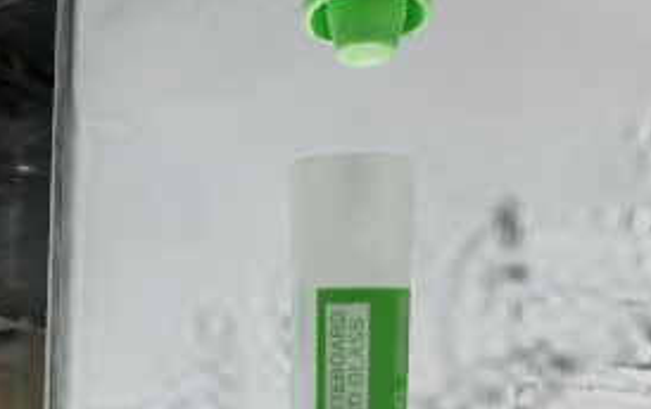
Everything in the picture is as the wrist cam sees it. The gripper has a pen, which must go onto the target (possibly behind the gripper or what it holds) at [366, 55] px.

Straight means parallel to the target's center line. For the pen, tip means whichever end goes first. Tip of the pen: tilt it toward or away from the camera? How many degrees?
Away, 11°
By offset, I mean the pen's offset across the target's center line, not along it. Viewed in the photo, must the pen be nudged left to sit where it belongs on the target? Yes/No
No
